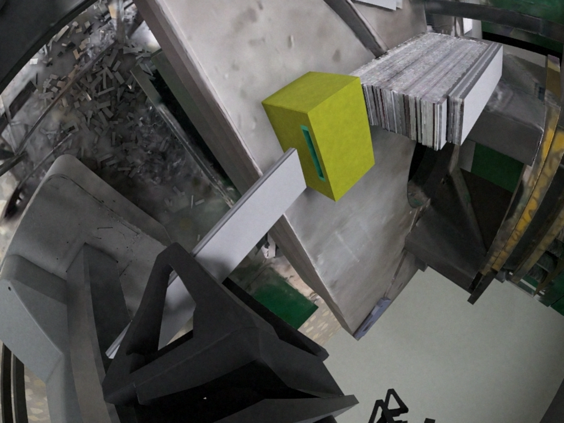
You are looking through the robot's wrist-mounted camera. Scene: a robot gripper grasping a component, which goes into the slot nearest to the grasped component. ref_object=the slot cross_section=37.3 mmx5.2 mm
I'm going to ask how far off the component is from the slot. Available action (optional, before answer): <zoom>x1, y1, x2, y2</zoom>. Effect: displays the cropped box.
<zoom>70, 60, 380, 370</zoom>
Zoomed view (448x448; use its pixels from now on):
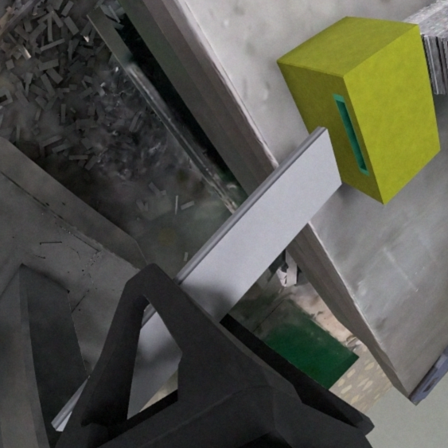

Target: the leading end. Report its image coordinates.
[331, 156]

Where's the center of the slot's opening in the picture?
[352, 137]

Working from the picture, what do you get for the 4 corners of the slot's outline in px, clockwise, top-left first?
[335, 99], [344, 102], [367, 171], [359, 167]

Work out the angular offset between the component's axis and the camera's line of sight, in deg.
65 degrees

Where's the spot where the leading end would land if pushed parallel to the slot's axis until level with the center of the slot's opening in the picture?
[349, 141]

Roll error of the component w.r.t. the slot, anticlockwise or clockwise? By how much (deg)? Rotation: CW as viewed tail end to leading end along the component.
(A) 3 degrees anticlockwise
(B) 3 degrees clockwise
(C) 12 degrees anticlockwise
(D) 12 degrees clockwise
D

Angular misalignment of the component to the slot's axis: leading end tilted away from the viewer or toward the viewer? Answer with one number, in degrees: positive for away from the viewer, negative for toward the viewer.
+3

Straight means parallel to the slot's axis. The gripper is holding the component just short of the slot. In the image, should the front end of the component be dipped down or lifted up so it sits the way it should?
down

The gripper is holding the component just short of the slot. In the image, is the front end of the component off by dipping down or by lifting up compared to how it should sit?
up

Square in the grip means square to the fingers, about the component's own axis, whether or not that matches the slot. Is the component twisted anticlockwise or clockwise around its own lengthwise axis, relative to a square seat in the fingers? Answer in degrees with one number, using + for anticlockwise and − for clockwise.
-14

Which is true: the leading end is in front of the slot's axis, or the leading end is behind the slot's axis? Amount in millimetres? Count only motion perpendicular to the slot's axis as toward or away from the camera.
Behind, 4.3 mm

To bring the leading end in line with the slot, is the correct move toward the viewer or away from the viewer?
Toward

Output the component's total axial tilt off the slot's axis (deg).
7 degrees
